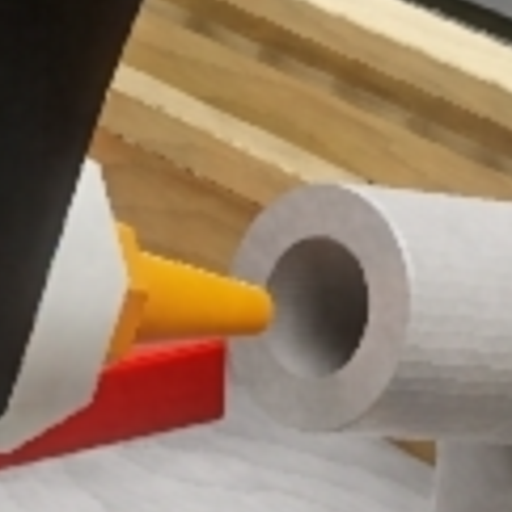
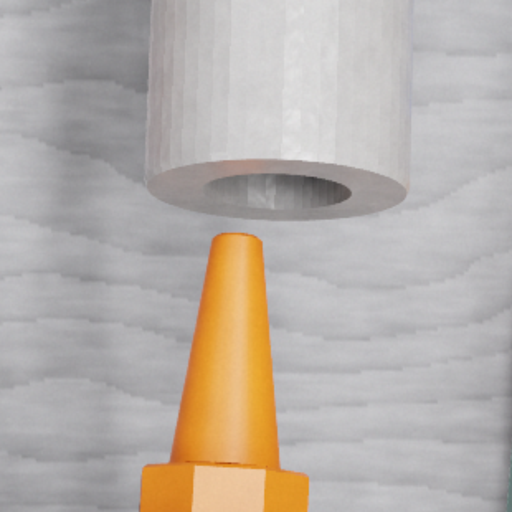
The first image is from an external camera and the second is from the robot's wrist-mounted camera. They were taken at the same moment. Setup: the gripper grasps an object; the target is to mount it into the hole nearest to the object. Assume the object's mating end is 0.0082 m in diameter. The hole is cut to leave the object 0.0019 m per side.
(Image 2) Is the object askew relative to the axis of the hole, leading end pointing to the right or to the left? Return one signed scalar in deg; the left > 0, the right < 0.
-1
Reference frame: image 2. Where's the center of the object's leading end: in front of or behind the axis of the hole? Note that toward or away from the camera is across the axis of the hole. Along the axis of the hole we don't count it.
behind
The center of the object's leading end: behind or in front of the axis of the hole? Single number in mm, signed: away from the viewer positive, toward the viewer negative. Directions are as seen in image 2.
1.5
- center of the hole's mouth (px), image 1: (315, 307)
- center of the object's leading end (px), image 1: (257, 312)
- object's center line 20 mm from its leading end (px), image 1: (80, 294)
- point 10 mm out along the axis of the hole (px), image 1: (231, 300)
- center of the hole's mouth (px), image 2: (276, 192)
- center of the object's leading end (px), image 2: (237, 237)
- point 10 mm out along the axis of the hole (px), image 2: (272, 315)
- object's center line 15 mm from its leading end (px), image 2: (227, 421)
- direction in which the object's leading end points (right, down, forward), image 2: [0.05, -0.99, 0.13]
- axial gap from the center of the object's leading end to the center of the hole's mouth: 3.4 mm
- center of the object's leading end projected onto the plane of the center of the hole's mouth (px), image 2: (238, 195)
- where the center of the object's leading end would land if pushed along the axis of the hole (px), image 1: (285, 314)
